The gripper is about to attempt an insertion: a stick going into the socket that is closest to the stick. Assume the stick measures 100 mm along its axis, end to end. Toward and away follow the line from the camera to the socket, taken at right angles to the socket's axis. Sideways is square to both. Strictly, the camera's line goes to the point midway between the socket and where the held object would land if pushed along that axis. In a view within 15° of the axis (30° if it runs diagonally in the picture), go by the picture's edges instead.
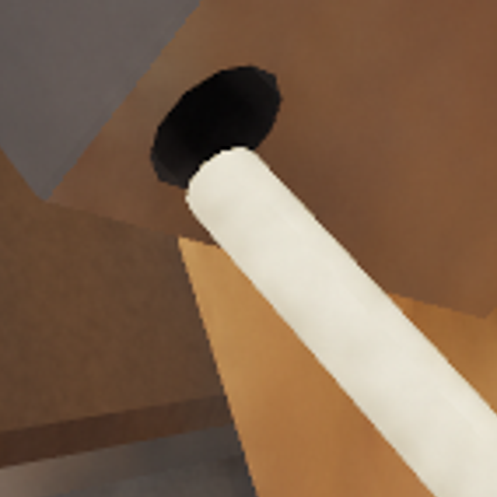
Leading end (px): [222, 181]
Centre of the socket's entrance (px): [217, 127]
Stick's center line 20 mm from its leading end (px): [445, 431]
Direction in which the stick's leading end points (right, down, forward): [-0.60, -0.59, 0.54]
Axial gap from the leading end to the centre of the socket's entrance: 4.8 mm
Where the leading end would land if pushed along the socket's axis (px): [178, 130]

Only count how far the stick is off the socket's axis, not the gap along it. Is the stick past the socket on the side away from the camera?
No

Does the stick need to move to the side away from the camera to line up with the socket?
Yes
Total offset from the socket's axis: 3.0 mm
